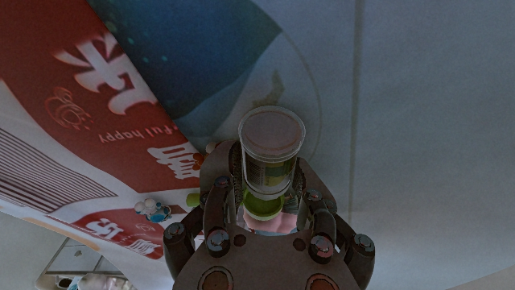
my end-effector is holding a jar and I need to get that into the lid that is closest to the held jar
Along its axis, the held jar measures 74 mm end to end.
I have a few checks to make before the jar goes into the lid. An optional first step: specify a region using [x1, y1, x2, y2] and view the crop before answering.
[160, 70, 340, 250]
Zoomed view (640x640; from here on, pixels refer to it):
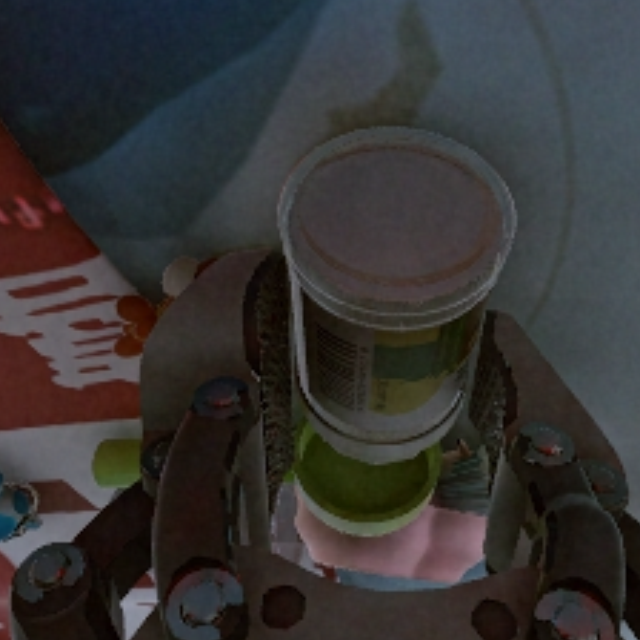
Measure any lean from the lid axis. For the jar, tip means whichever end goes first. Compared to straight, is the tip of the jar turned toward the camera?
No
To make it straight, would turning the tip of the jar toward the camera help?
Yes
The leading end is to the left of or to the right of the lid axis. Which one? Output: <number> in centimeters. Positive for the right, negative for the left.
0.18
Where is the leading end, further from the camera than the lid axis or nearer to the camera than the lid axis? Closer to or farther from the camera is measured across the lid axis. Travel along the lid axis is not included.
further
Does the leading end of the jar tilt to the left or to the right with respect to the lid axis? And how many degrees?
0°
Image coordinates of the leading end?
(377, 396)
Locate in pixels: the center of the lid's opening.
(366, 449)
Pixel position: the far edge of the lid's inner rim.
(371, 392)
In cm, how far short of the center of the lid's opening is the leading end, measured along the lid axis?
2.39 cm
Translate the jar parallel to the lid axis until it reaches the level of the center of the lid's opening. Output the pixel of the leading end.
(373, 442)
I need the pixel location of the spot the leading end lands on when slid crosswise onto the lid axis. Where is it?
(370, 403)
